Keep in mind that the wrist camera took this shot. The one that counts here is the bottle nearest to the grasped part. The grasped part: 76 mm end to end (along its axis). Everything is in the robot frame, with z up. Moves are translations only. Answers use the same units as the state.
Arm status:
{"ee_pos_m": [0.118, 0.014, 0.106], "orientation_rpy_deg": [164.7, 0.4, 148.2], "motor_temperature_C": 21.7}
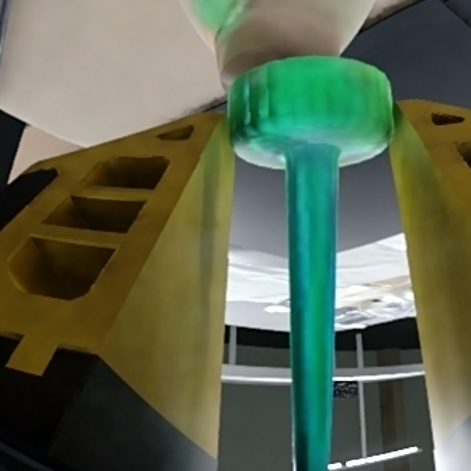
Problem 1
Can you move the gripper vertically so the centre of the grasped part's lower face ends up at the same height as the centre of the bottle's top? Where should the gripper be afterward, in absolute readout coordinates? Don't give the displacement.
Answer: [0.118, 0.014, 0.102]

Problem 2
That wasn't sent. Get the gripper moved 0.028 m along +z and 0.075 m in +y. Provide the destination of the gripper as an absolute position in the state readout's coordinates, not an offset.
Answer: [0.118, 0.089, 0.134]

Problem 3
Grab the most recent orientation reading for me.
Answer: [164.7, 0.4, 148.2]
